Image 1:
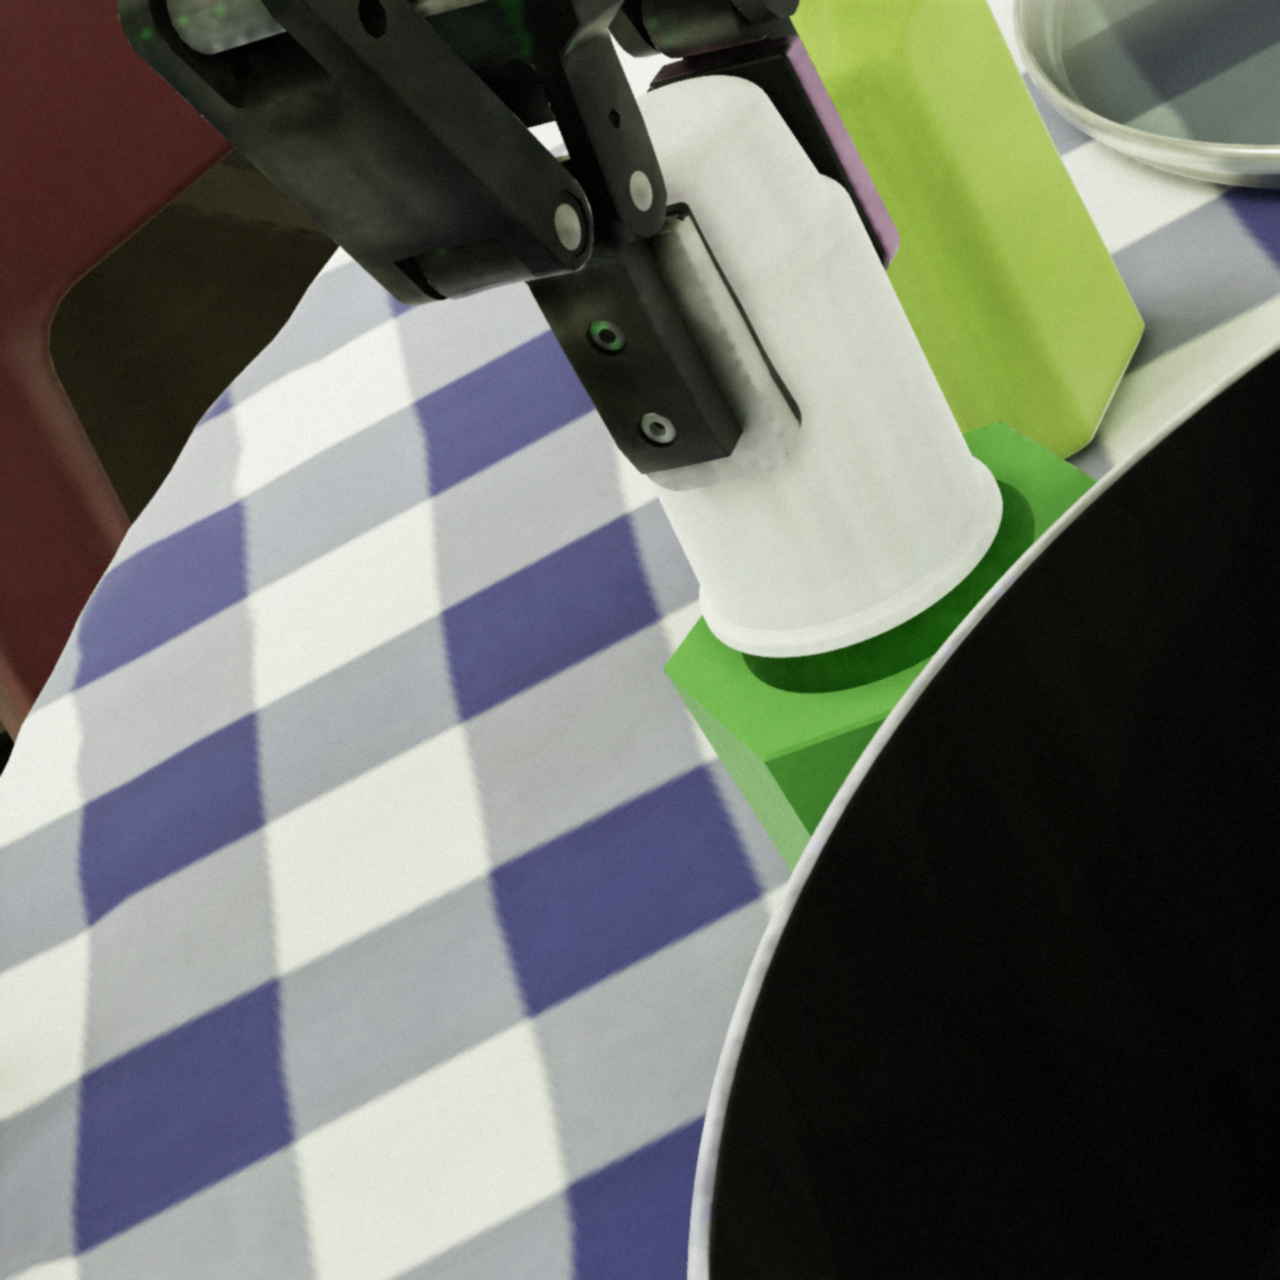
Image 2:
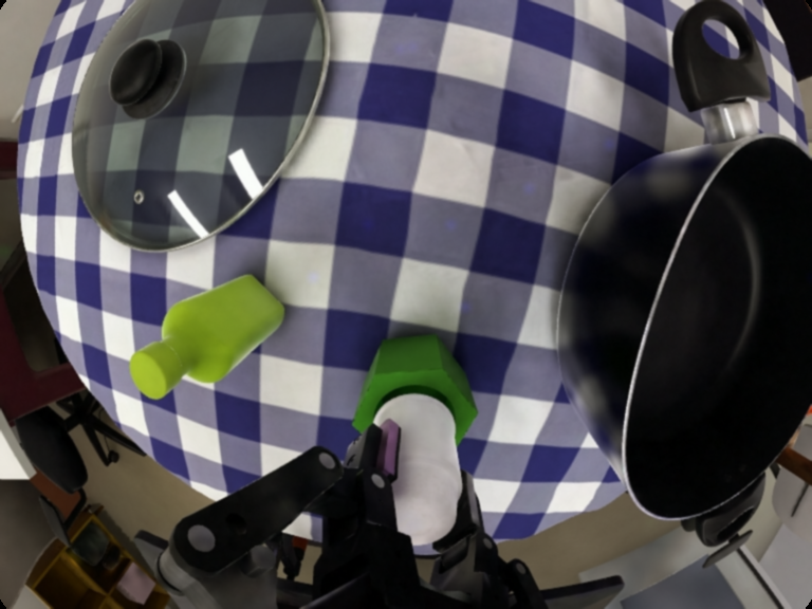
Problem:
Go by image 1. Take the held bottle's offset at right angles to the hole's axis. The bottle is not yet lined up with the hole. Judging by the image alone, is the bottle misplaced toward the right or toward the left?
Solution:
Toward the left
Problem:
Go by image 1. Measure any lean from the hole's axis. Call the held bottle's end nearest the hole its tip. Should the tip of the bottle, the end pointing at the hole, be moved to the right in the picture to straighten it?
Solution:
Yes
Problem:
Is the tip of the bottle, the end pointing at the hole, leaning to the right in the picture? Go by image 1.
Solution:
No
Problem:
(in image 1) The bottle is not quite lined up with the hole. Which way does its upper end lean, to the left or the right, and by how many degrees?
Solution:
To the right, 4°
